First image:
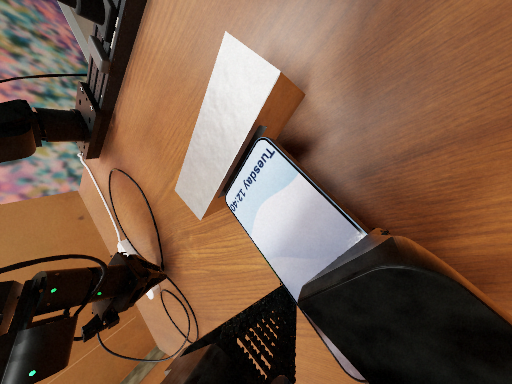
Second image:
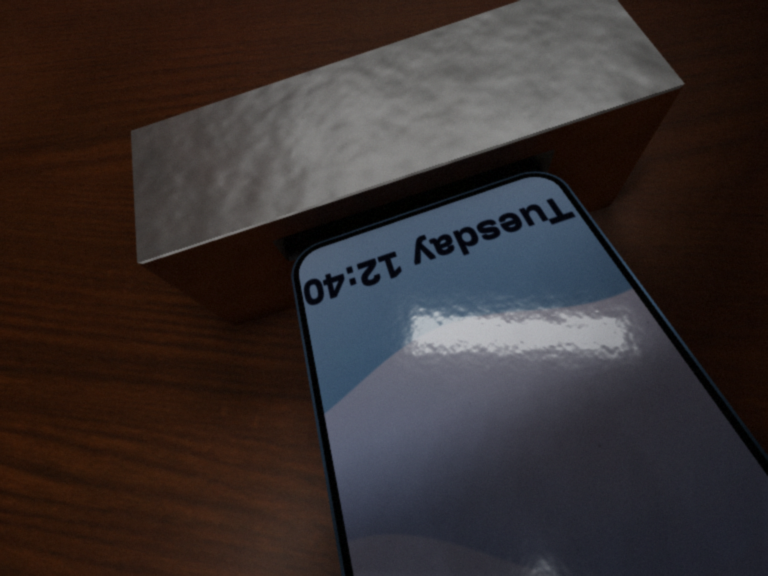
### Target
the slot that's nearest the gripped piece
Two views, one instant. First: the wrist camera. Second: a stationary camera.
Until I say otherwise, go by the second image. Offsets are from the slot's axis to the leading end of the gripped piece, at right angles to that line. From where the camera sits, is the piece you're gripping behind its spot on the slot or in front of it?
In front

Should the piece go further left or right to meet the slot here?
left

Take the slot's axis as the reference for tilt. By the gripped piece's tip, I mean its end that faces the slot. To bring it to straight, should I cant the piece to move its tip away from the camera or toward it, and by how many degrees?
Tip toward the camera, 9.8°

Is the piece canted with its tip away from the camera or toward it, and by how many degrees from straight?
Tip away from the camera, 9.8°
